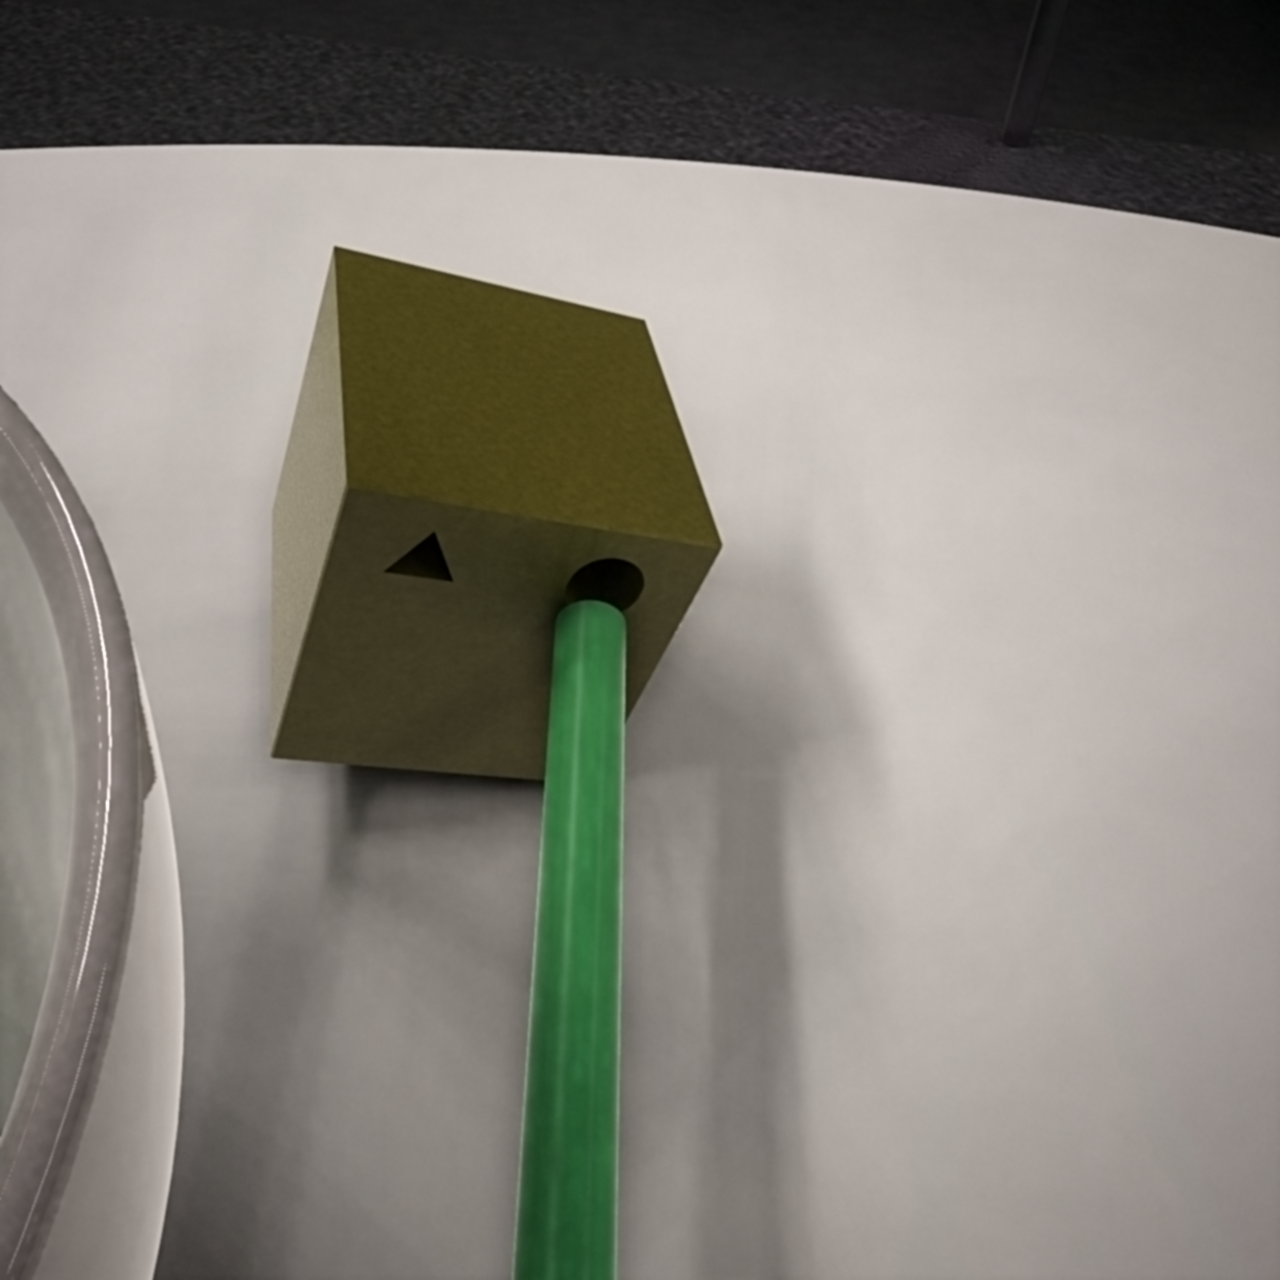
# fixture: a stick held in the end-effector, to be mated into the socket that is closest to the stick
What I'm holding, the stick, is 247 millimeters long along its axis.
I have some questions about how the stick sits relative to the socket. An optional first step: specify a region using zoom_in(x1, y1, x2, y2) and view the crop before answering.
zoom_in(410, 480, 730, 800)
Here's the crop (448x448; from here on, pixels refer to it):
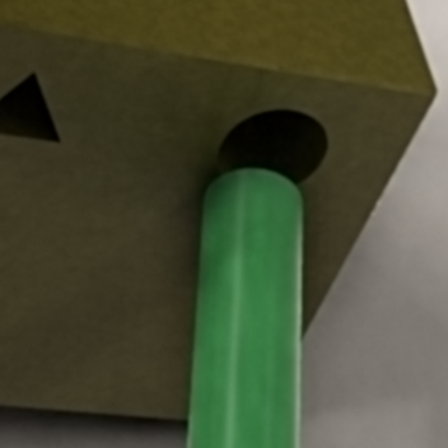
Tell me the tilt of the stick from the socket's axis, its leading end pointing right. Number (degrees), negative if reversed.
11
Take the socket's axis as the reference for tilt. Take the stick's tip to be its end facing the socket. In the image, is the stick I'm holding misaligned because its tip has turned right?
Yes
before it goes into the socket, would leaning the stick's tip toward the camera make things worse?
no
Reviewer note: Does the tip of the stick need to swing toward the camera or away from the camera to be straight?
The tip needs to swing 2° toward the camera.
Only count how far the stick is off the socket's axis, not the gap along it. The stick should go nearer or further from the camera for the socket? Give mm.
Nearer, 4.3 mm.
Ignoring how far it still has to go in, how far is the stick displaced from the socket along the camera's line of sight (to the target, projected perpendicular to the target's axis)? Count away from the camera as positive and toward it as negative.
+4.3 mm
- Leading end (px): (253, 202)
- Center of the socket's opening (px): (272, 151)
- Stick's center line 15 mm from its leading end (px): (246, 347)
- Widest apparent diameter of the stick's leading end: 98 px
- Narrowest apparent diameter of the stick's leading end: 67 px
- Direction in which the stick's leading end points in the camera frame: [0.01, -0.74, 0.68]
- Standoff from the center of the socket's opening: 1.0 mm
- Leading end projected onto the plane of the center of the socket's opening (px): (251, 194)
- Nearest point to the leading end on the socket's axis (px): (274, 160)
